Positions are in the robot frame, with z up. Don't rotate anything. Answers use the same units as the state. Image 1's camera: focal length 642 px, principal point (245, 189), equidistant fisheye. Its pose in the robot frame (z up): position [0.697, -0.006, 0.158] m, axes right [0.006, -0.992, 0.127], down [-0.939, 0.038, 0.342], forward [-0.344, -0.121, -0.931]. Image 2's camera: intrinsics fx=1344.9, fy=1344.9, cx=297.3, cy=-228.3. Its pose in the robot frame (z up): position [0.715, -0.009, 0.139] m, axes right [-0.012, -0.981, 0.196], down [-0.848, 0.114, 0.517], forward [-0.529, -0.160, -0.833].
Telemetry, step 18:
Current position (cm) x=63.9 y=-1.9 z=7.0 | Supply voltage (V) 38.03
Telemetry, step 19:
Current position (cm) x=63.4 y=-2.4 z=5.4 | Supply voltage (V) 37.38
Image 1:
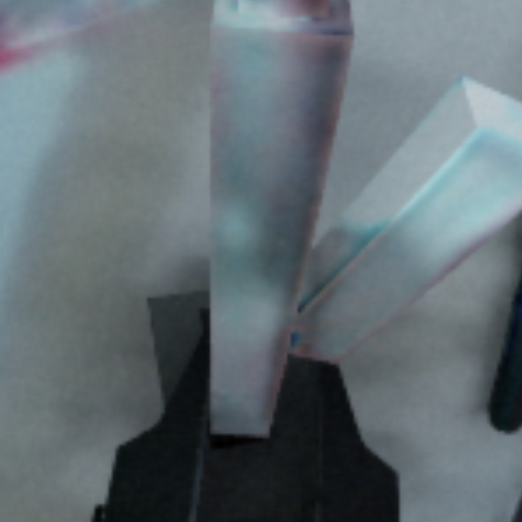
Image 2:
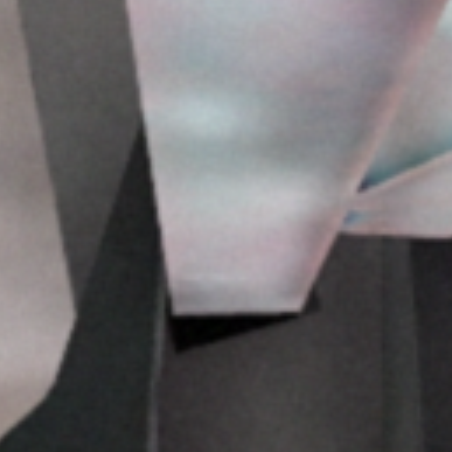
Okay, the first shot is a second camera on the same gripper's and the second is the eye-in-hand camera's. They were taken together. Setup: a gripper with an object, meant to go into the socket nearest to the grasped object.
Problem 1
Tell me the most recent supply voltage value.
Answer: 37.38 V
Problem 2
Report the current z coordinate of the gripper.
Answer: 5.4
